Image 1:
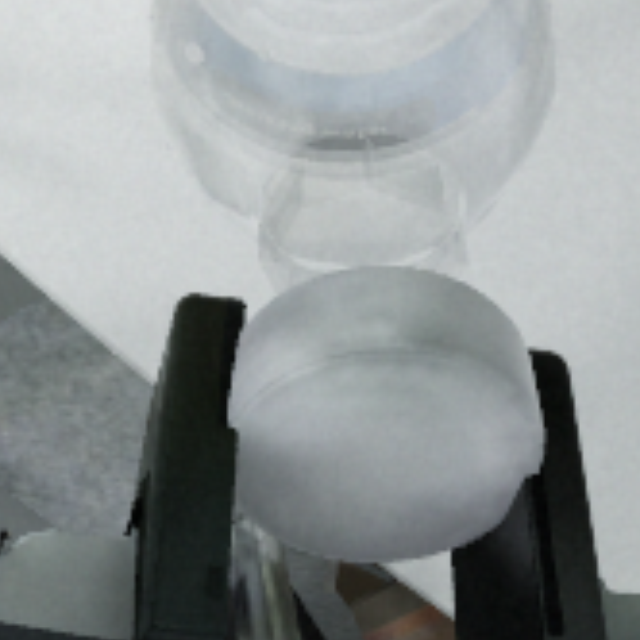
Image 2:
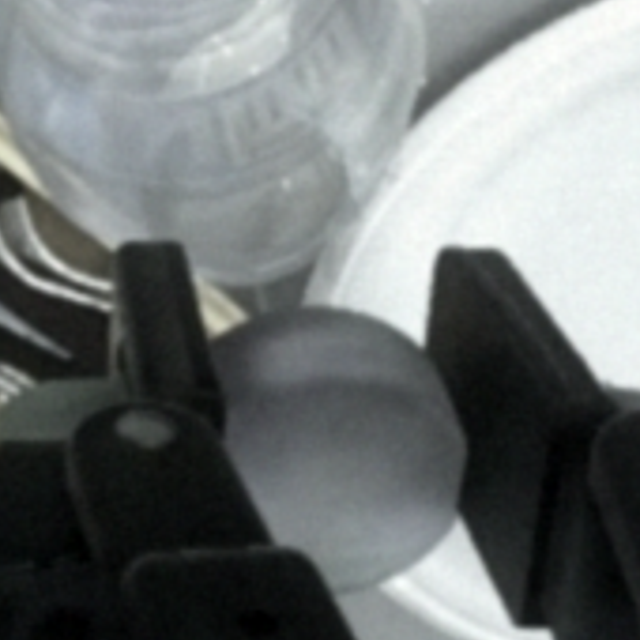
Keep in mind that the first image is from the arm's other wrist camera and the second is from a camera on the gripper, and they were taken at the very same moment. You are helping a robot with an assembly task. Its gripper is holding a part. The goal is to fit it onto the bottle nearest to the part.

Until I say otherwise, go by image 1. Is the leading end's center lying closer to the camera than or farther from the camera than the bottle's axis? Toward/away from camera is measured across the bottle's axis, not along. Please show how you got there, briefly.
Image 1: leading end at (377, 378), bottle at (365, 263)
Image 2: leading end at (299, 417), bottle at (255, 237)
Let g be the gap along the axis, d the offset away from image 1's camera, and s the offset to the right in image 1
s ≈ 0.5 mm
In image 1 it looks 11.4 mm out along the axis: 0.63 g + 0.78 d = 11.4
In image 2 it looks 19.2 mm out along the axis: 0.55 g - 0.84 d - 0.02 s = 19.2
Solving: g = 25.6 mm, d = -6.1 mm
So: closer
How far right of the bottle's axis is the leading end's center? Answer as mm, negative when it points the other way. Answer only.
0.5
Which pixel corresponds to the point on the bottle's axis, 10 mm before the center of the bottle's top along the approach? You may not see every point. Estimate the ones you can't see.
(369, 320)
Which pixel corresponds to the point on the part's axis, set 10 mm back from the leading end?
(381, 452)
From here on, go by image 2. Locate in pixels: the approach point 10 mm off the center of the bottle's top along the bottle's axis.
(268, 285)
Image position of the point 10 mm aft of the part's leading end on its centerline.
(317, 481)
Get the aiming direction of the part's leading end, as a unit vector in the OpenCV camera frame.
[0.00, -0.51, 0.86]
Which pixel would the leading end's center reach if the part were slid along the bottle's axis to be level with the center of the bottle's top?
(262, 281)
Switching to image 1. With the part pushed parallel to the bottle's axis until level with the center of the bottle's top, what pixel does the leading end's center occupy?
(367, 221)
